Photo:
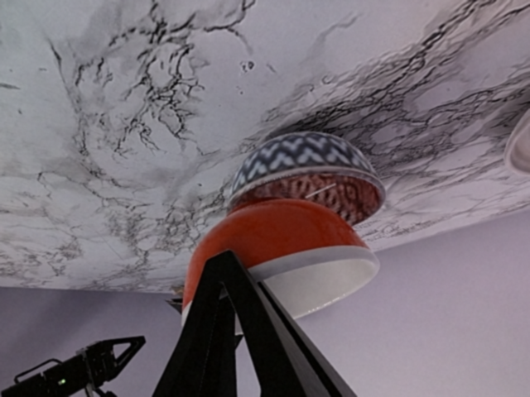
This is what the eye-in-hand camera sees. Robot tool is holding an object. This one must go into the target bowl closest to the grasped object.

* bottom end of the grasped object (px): [258, 219]
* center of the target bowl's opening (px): [304, 214]
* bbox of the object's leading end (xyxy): [221, 195, 294, 238]
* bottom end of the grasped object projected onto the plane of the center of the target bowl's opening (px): [258, 210]
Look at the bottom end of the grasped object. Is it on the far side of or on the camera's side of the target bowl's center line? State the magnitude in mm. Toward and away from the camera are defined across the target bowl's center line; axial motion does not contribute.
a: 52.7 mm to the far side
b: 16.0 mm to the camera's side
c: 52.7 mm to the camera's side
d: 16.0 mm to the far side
b
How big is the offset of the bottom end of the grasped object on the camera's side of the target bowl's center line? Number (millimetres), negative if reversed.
+16.0
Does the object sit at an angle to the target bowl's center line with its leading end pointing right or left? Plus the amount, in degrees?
left, 13°
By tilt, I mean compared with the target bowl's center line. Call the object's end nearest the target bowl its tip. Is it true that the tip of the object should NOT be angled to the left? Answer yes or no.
yes
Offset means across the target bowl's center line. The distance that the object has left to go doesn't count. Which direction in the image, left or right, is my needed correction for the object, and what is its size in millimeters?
Right, 34.0 mm
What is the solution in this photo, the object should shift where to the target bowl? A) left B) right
B
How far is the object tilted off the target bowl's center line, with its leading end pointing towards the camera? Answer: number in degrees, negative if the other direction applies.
-7
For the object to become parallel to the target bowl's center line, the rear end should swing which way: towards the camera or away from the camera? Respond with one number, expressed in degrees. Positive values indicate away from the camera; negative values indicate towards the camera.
+7
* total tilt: 14°
